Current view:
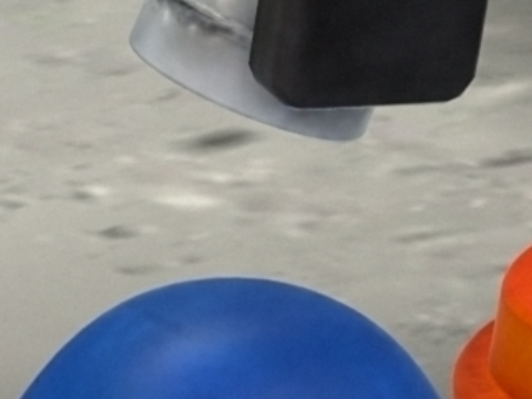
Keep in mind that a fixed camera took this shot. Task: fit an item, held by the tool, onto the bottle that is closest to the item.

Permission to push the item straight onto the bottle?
No. Swing the item's top 19° left and 6° towards the camera, pivoting on its bottom. Shift the item 3.7 mm away from the camera. Then slide it straight on.
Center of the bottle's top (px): (220, 297)
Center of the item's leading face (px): (245, 87)
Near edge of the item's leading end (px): (248, 119)
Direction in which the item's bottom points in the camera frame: [-0.38, 0.89, 0.24]
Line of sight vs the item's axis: 77°
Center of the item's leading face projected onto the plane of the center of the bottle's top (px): (234, 311)
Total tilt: 20°
